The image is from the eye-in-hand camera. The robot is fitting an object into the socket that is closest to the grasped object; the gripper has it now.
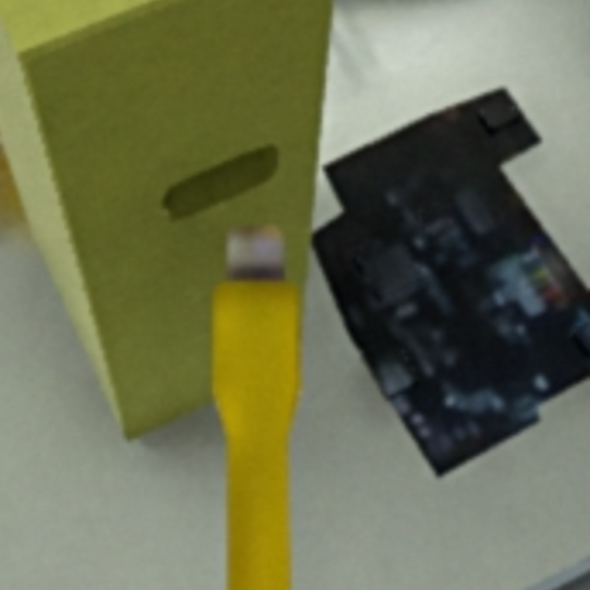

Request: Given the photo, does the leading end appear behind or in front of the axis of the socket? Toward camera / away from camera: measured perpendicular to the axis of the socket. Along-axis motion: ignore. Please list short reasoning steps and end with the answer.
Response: Leading end at (255, 228), socket at (221, 183)
Gap along the axis ≈ 10.1 mm
Pushed straight in, it lands at (217, 156)
Its miss has a component of 25.9 px toward the viewer
Scale that way ≈ 3.59 px/mm
Offset = 25.9 / 3.59 = 7.2 mm
So: In front
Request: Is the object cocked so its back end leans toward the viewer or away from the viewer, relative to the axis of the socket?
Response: Toward
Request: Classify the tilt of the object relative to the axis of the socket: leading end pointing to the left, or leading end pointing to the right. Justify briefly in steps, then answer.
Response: Leading end at (255, 228)
30 mm back along its center line: (258, 496)
If it were straight, that would be at (382, 466)
The difference has a component of 123.6 px to the left
At about 9.78 px/mm, that's 123.6 / 9.78 = 12.6 mm
Its back end leans asin(12.6 / 30) = 25° that way, so its leading end points to the right
So: Right
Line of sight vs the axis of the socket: 66°
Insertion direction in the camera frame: [-0.45, -0.80, 0.40]
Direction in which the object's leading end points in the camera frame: [-0.02, -0.89, 0.45]
